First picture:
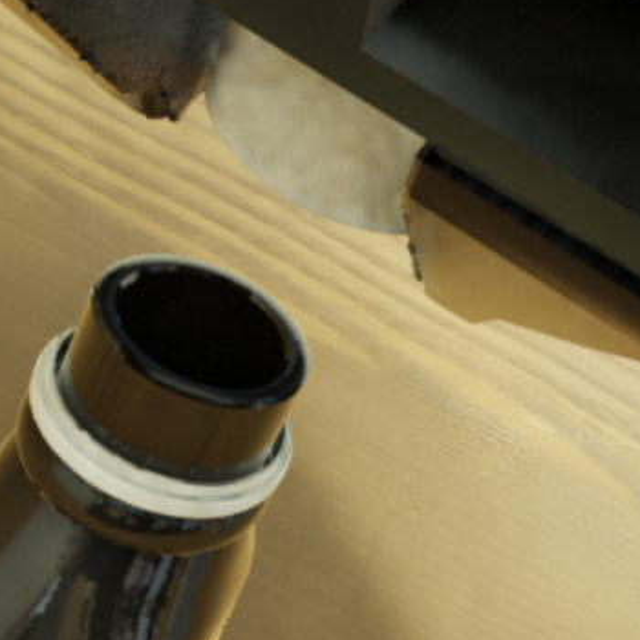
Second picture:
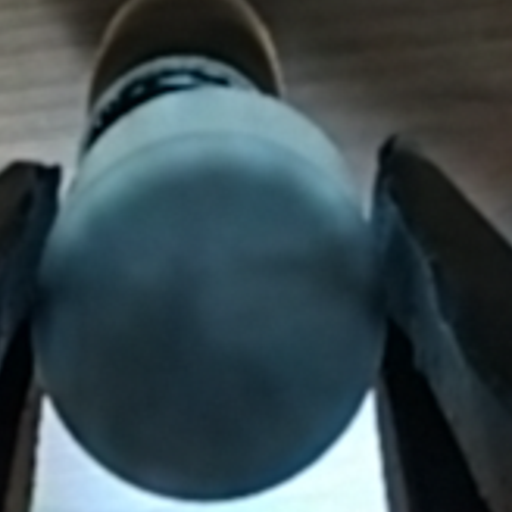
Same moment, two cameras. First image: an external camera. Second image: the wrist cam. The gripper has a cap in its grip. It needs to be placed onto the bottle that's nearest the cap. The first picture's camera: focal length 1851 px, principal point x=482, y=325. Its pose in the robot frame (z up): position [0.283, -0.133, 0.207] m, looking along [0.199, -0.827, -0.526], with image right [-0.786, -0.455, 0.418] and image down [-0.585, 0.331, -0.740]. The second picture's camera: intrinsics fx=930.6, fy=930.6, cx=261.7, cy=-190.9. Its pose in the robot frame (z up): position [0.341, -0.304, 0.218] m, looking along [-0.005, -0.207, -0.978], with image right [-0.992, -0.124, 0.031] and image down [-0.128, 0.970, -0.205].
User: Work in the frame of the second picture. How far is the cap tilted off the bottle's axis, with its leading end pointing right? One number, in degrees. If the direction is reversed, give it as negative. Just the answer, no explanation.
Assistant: -1
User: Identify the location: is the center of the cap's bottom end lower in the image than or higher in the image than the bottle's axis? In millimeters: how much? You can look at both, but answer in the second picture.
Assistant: 0 mm
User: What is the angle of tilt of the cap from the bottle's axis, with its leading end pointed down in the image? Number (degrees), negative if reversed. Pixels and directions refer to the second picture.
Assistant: -7
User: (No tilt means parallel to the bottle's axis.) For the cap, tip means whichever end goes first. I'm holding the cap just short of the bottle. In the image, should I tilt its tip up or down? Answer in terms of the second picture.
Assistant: Down
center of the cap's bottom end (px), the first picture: x=351, y=129
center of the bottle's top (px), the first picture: x=204, y=325
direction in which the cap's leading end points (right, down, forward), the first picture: [-0.38, 0.68, 0.62]
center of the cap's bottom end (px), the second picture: x=212, y=244
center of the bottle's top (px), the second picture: x=175, y=183
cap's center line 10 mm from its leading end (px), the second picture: x=211, y=289
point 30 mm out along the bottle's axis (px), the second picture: x=156, y=242
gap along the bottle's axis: 30 mm
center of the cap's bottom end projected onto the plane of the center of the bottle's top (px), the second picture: x=217, y=185
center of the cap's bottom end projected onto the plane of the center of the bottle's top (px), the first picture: x=244, y=353
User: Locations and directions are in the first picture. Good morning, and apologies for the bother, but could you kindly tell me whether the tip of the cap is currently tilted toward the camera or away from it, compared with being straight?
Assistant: Away
